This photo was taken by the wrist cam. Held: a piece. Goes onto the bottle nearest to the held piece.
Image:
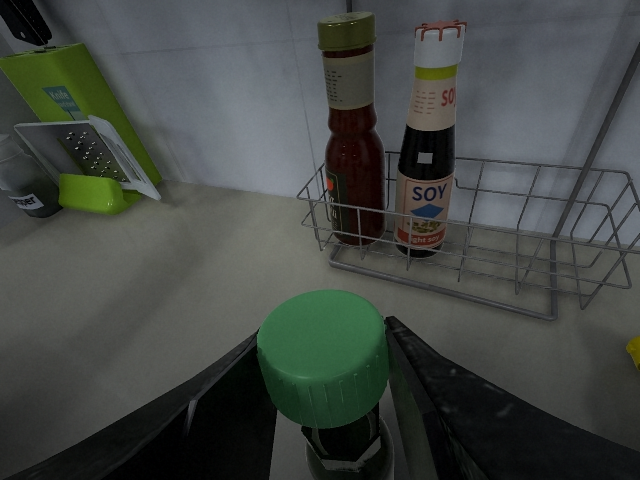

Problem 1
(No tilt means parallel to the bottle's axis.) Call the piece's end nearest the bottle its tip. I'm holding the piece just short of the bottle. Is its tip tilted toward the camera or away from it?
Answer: Toward the camera.
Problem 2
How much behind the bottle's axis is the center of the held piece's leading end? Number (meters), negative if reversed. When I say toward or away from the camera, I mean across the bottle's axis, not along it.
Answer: 0.000
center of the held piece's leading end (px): (327, 370)
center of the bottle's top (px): (340, 415)
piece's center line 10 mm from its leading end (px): (322, 346)
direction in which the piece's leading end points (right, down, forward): [0.13, 0.89, 0.44]
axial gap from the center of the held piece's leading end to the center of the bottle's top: 0.037 m
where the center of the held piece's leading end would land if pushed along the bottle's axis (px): (339, 414)
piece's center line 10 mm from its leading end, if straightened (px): (322, 354)
